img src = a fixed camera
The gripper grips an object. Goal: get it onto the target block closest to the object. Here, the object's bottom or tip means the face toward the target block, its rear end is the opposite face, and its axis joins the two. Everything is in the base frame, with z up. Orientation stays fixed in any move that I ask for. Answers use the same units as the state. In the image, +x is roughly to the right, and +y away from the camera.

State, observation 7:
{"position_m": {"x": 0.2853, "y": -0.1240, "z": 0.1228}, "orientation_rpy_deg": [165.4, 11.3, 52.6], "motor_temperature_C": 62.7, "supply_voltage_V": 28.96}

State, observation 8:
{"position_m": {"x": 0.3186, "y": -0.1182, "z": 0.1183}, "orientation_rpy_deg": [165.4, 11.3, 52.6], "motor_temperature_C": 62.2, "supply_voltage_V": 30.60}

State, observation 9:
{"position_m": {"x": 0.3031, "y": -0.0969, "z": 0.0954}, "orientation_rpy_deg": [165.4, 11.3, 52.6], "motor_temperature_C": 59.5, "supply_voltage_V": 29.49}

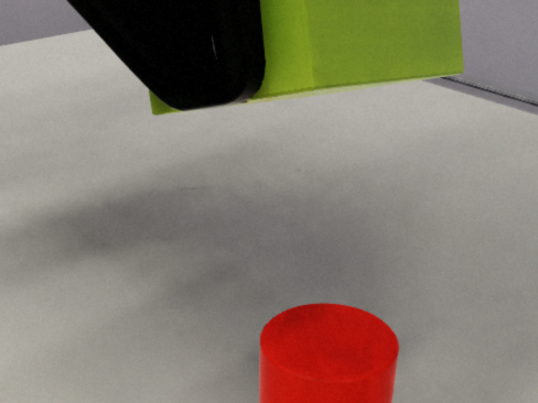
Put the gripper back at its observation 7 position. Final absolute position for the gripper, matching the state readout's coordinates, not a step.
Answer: {"x": 0.2853, "y": -0.1240, "z": 0.1228}
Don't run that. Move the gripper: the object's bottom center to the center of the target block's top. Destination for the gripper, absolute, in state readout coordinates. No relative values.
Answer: {"x": 0.3061, "y": -0.0993, "z": 0.0521}
